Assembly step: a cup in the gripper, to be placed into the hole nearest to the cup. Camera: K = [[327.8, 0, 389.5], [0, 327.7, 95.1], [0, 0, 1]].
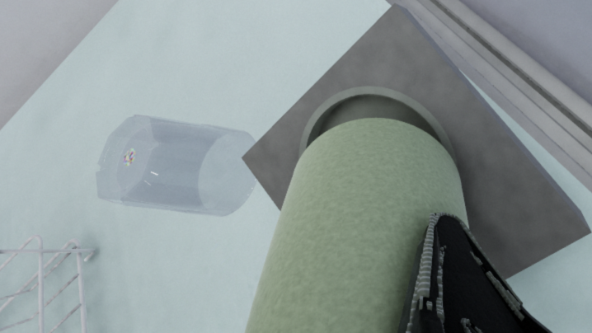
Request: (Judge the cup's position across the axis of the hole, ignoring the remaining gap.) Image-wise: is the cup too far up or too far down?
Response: Too far down

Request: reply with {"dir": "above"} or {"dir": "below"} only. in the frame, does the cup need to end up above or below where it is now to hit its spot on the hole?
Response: {"dir": "above"}

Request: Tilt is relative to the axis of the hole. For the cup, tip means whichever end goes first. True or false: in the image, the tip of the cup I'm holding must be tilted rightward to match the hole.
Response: True

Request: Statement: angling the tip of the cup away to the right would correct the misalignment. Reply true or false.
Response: true

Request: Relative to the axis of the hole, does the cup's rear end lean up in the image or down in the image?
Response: down

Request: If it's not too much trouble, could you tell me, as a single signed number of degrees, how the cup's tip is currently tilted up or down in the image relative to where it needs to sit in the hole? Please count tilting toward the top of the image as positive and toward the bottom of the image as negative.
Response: +9.2°

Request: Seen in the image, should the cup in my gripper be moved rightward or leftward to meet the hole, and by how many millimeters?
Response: Leftward, 9 mm
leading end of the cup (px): [376, 197]
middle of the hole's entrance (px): [372, 170]
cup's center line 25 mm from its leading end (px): [373, 232]
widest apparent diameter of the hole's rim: 157 px
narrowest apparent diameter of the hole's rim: 137 px
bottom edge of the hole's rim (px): [372, 243]
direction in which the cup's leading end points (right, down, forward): [0.00, -0.28, 0.96]
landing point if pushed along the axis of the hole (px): [387, 184]
